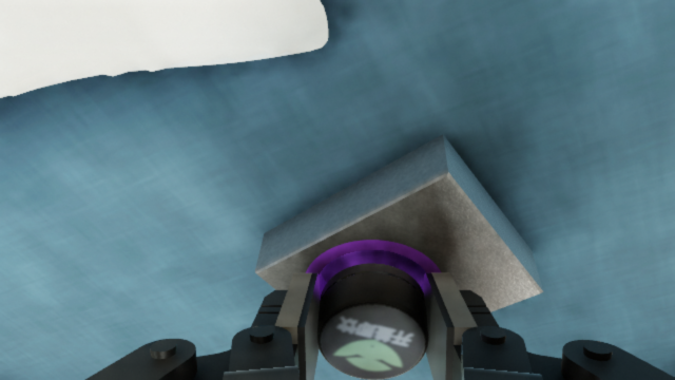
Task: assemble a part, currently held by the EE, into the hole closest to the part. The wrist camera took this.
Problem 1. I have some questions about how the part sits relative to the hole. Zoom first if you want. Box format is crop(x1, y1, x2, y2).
crop(190, 110, 440, 360)
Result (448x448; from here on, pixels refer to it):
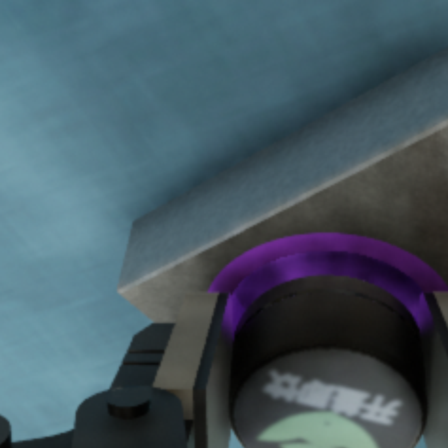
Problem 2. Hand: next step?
Swing the part's rear end 9 degrees farther from the camera, pivoting on its leading end. Then slide it straight in.
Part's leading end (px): (327,347)
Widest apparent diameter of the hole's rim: 207 px
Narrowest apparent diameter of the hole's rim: 134 px
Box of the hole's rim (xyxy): [226, 251, 433, 386]
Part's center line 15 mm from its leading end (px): (327,418)
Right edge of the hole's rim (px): (433,326)
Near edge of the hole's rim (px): (330,250)
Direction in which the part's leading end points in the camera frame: [0.06, -0.52, 0.86]
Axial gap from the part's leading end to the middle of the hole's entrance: 5.1 mm
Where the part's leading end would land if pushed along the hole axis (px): (327,323)
